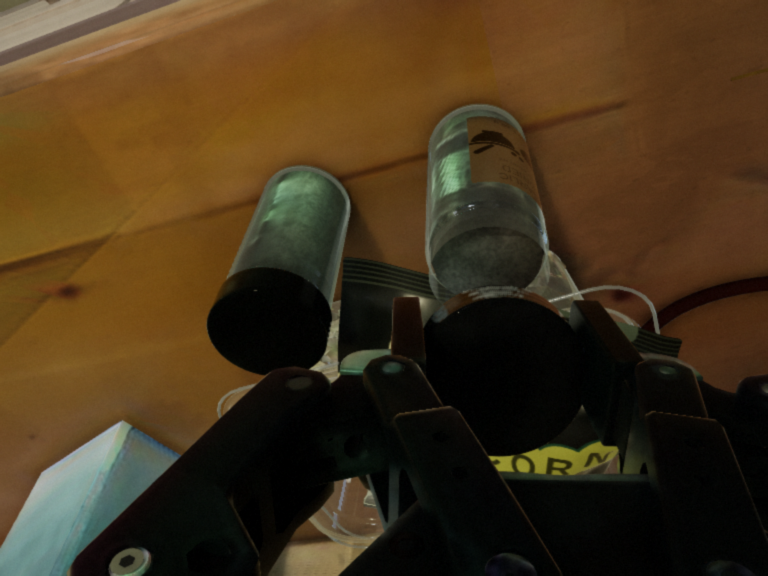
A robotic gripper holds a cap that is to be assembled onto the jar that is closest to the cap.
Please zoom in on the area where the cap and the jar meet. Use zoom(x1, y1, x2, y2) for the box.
zoom(260, 80, 650, 470)
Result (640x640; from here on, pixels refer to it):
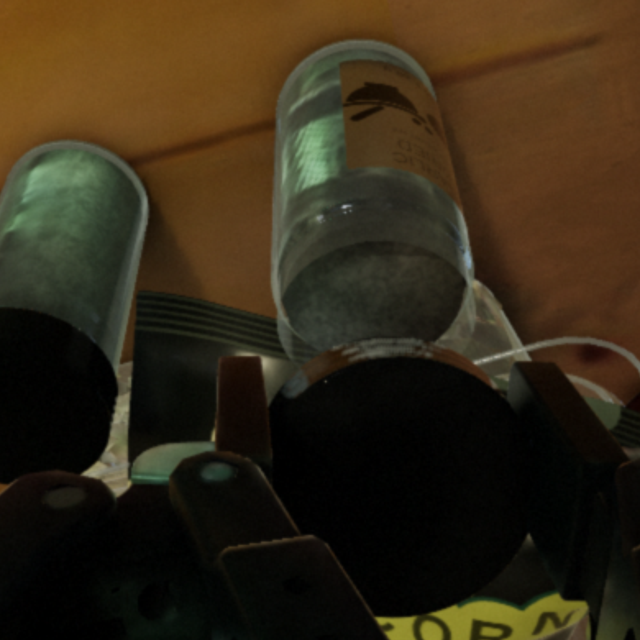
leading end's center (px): (386, 462)
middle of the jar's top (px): (372, 296)
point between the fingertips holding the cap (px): (382, 408)
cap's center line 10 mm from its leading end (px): (393, 486)
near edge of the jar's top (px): (365, 221)
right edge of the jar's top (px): (464, 287)
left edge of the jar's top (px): (283, 305)
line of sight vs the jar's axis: 38°
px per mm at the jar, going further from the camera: 3.8
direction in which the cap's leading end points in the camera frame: [0.05, -0.27, 0.96]

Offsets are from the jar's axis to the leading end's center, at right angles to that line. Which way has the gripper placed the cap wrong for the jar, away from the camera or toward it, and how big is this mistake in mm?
Toward the camera, 1.5 mm.

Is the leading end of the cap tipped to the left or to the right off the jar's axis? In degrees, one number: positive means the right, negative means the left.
-5

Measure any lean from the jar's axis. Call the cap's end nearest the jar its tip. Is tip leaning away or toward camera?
away
